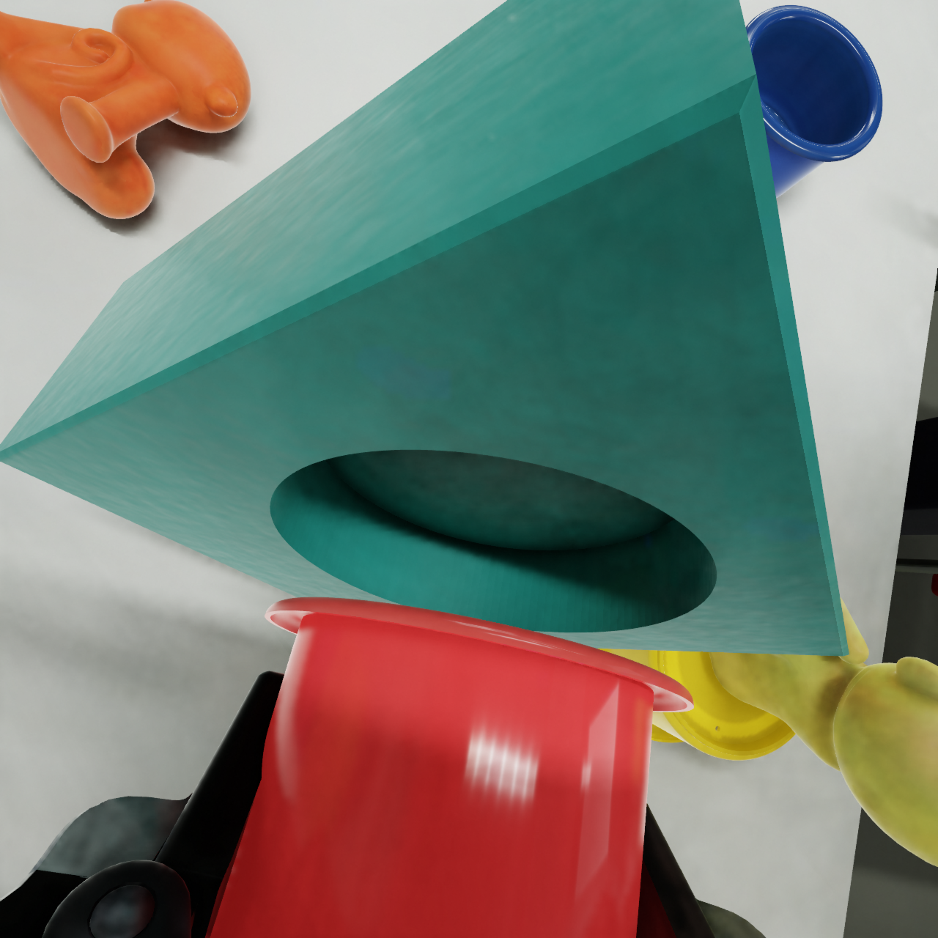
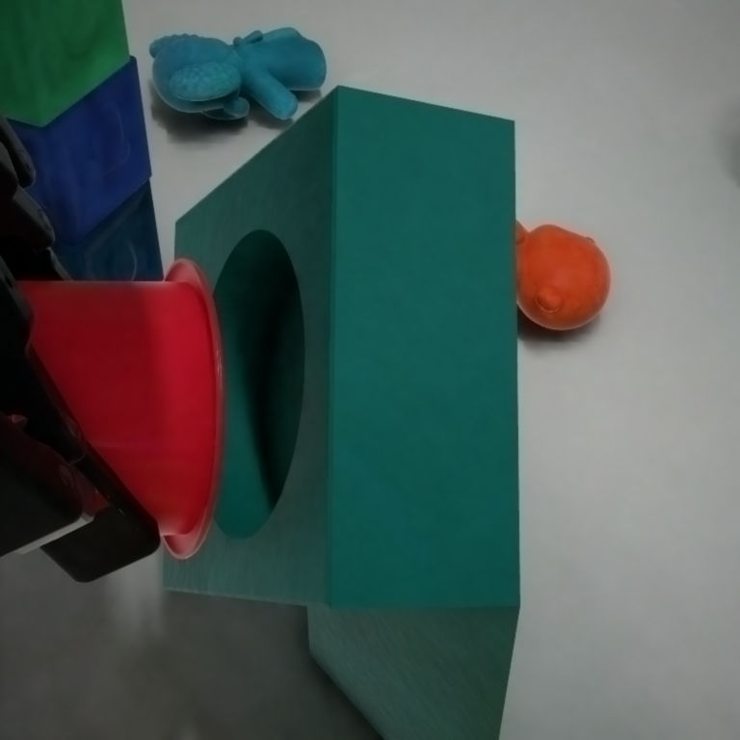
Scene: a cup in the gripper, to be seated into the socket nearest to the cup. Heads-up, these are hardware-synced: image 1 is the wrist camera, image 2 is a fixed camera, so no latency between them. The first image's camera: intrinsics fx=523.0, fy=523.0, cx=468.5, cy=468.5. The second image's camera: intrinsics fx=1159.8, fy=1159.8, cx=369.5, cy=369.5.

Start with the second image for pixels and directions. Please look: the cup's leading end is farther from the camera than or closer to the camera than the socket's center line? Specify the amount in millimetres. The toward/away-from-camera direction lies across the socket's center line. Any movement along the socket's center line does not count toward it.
Farther, 2.3 mm

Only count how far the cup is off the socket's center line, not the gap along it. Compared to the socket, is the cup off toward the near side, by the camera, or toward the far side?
Toward the far side, 2.3 mm.

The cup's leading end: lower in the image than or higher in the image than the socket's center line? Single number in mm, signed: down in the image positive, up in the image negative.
+6.6

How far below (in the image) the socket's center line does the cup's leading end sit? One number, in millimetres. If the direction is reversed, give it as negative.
+6.6

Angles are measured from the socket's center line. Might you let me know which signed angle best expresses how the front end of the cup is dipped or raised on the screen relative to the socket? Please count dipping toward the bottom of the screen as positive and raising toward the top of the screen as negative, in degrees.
-3.7°

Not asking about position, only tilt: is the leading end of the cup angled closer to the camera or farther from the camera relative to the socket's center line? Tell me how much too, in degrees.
Closer, 3.6°
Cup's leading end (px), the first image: (474, 651)
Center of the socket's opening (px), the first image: (483, 569)
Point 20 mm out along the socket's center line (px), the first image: (462, 690)
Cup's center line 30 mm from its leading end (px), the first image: (435, 857)
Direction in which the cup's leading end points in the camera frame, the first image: [0.20, -0.88, 0.43]
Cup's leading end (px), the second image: (188, 407)
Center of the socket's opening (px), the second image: (243, 383)
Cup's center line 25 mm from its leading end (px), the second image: (80, 408)
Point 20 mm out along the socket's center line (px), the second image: (162, 377)
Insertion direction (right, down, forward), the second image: [0.90, 0.08, 0.44]
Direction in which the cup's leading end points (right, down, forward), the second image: [0.92, 0.01, 0.38]
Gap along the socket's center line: 12.5 mm
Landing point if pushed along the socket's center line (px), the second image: (238, 411)
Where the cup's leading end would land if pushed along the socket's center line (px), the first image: (485, 582)

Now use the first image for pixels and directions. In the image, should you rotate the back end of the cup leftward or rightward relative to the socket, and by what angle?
Rightward, 1.5°

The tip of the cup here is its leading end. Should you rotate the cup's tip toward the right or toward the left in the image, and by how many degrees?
Toward the left, 1.5°

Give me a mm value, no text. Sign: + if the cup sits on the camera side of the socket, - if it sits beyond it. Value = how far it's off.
-7.0
